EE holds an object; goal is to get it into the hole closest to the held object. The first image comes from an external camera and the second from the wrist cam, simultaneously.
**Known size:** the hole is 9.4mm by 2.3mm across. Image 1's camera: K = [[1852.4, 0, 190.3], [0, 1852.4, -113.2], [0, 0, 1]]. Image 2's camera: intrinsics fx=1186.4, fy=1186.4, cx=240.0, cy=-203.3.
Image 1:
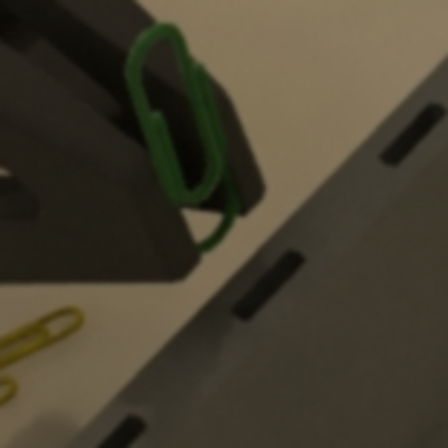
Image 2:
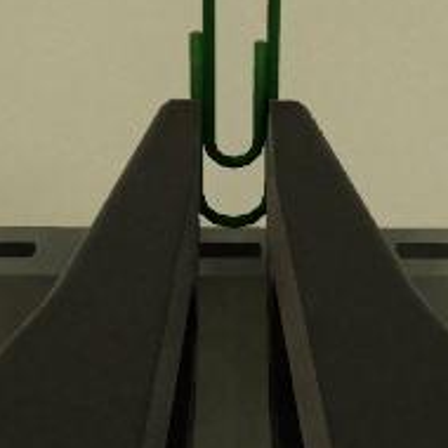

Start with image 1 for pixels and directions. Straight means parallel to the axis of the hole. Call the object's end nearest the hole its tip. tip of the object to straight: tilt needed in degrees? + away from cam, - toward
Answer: +2°

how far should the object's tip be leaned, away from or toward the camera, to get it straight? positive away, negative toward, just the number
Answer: +2°

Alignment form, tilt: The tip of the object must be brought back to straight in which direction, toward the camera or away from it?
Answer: The tip must be brought back 2° away from the camera.

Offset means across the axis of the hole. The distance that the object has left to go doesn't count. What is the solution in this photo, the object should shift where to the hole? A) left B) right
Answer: B

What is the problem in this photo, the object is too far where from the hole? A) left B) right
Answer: A

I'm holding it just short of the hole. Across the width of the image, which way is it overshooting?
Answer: To the left.

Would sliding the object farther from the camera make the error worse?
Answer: Yes
